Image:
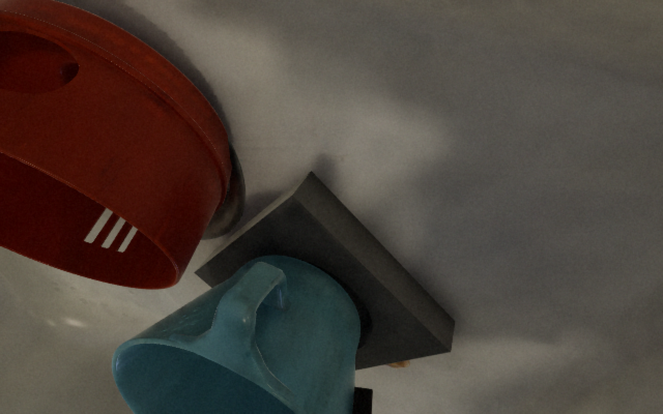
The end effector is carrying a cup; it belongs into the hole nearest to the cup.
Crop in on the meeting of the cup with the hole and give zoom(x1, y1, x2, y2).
zoom(130, 134, 410, 414)
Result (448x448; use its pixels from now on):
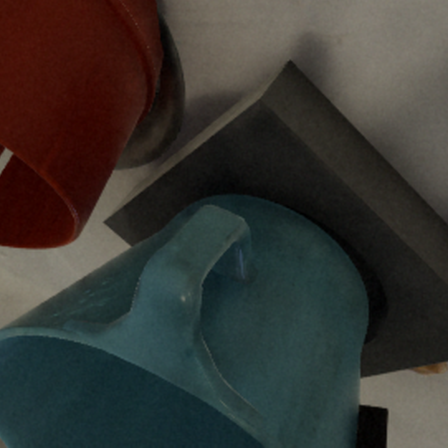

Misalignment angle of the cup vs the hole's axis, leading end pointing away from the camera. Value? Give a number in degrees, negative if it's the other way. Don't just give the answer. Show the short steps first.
If it were straight, the cup would be seen about 59° from end-on
It's seen about 53° from end-on
Its back end leans 59 - 53 = 6° toward the camera, so its leading end points away from the camera
Answer: +6

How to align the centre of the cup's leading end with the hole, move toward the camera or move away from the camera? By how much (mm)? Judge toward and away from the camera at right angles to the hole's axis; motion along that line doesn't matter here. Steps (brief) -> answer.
Leading end at [268, 276], hole at [280, 279]
Gap along the axis ≈ 4.3 mm
Pushed straight in, it lands at [273, 265]
Its miss has a component of 8.3 px toward the camera
Scale that way ≈ 1.67 px/mm
Offset = 8.3 / 1.67 = 5.0 mm
Answer: away, 5.0 mm
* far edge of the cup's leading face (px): [240, 328]
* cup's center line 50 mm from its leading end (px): [183, 420]
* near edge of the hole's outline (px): [314, 218]
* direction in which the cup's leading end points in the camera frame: [0.35, -0.50, 0.79]
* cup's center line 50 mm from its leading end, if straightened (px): [183, 429]
